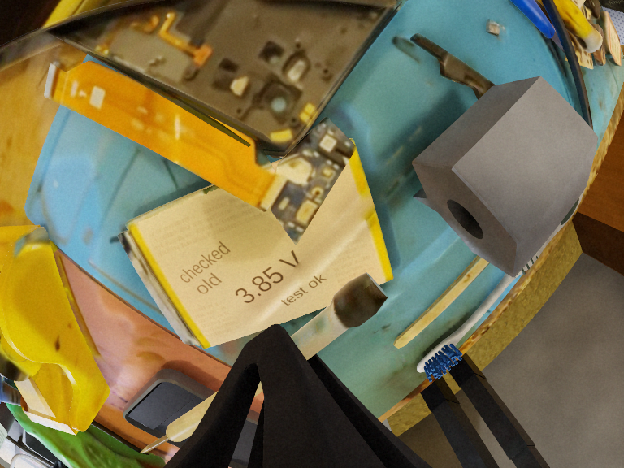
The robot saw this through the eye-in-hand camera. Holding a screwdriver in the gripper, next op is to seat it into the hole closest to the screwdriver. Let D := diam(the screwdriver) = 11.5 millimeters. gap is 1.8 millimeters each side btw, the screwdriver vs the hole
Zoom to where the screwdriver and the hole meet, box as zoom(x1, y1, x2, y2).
zoom(300, 110, 550, 360)
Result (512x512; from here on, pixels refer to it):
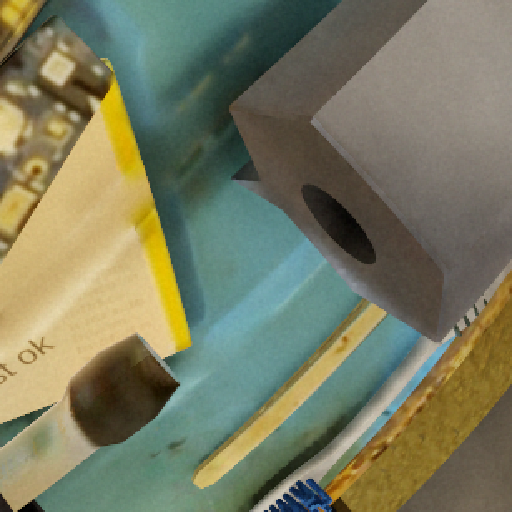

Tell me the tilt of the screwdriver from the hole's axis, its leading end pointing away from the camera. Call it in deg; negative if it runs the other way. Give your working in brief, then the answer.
If it were straight, the screwdriver would be seen about 95° from end-on
It's seen about 94° from end-on
Its rear end leans 95 - 94 = 1° nearer to the camera, so its leading end points further from the camera
Final answer: +1

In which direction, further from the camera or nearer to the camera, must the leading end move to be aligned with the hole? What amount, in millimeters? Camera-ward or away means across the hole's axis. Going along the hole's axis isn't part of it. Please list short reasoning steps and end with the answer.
Leading end at [158, 358], hole at [337, 224]
Gap along the axis ≈ 31.4 mm
Pushed straight in, it lands at [331, 197]
Its miss has a component of 13.3 px nearer to the camera
Scale that way ≈ 2.11 px/mm
Offset = 13.3 / 2.11 = 6.3 mm
Final answer: Further, 6.3 mm
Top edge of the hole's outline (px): [301, 185]
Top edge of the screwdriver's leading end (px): [134, 330]
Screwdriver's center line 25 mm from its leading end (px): [17, 473]
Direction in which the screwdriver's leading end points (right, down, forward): [0.73, -0.67, -0.12]
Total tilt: 1°
